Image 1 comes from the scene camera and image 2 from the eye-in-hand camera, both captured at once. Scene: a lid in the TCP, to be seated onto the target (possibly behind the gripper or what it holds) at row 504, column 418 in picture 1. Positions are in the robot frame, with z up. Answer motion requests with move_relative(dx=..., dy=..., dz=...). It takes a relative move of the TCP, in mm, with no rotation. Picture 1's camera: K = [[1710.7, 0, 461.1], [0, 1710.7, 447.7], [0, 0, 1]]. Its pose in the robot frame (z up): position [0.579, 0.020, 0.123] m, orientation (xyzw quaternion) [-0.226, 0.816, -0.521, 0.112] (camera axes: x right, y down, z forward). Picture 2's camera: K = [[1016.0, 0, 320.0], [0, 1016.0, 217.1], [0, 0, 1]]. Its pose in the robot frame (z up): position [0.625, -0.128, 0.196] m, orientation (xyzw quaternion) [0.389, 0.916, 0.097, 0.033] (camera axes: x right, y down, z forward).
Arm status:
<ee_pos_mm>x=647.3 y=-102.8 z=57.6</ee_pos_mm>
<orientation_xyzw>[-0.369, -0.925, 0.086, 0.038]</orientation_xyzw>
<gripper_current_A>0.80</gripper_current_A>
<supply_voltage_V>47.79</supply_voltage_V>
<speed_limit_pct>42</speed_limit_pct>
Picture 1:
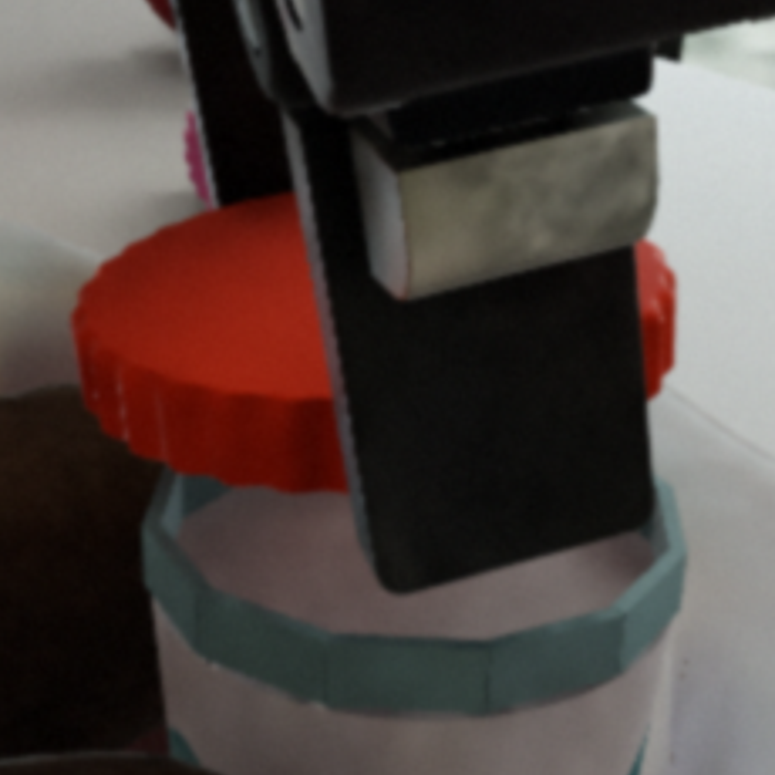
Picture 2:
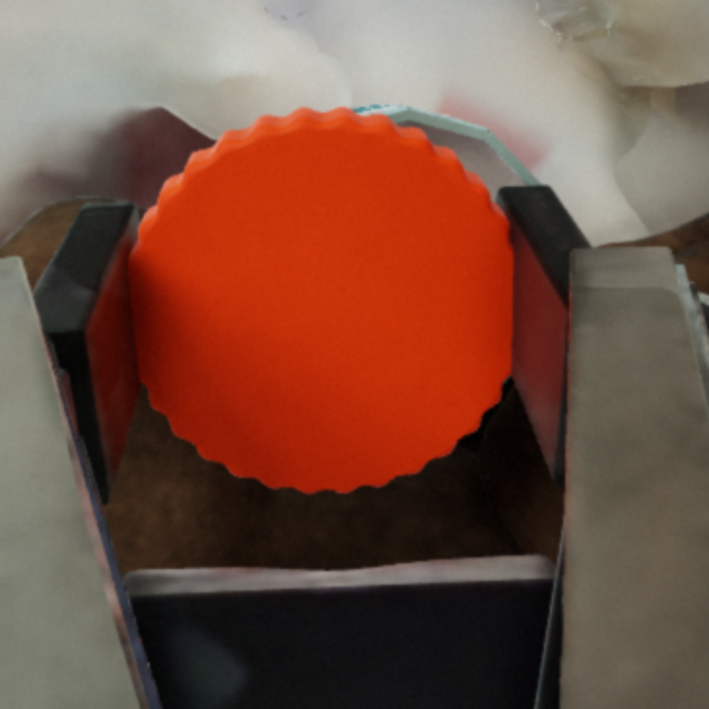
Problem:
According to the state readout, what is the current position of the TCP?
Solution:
x=647.3 y=-102.8 z=57.6
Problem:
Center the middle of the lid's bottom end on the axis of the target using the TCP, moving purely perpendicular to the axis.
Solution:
move_relative(dx=-8.9, dy=7.7, dz=0.0)
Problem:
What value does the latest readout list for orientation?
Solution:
[-0.369, -0.925, 0.086, 0.038]
